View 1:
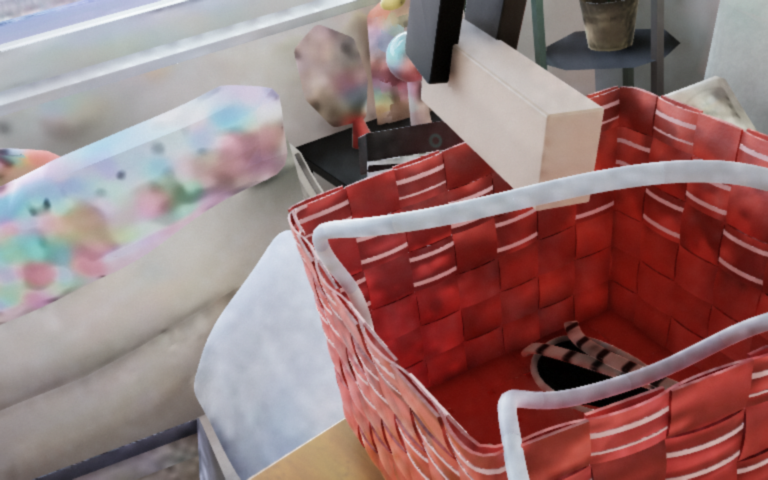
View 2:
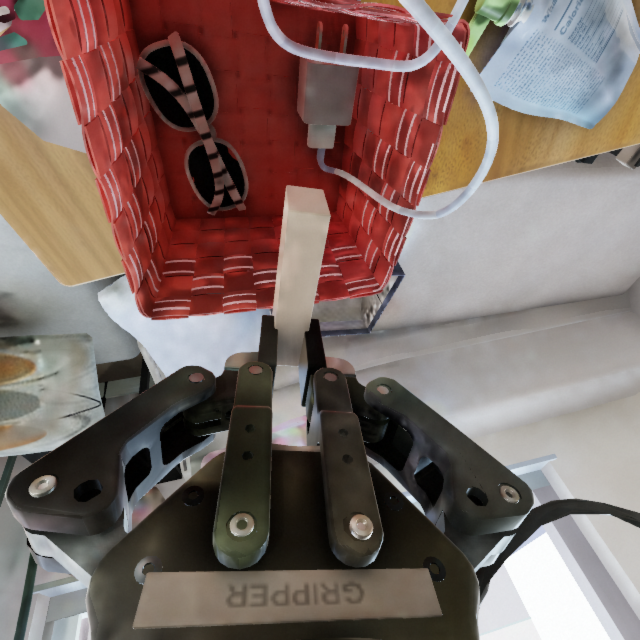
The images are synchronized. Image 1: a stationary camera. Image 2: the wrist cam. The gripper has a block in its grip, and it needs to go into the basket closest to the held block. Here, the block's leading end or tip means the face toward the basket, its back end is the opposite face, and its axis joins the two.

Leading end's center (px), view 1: (494, 145)
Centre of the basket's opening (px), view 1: (577, 237)
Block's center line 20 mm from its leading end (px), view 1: (500, 76)
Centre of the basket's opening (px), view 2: (276, 188)
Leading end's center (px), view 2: (293, 269)
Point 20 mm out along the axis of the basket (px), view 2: (284, 211)
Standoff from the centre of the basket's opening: 19 mm
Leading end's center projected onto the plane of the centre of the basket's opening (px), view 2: (286, 245)
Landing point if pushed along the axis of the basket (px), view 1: (501, 204)
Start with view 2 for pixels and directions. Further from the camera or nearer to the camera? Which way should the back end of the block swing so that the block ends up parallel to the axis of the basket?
Further
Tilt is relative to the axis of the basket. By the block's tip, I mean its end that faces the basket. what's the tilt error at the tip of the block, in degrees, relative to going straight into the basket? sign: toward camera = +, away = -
-8°
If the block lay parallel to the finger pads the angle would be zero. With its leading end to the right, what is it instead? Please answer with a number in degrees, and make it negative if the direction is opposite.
-2
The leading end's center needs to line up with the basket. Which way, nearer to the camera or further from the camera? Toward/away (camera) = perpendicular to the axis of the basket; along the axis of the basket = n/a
Nearer
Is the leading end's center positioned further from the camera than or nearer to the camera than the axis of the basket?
Further
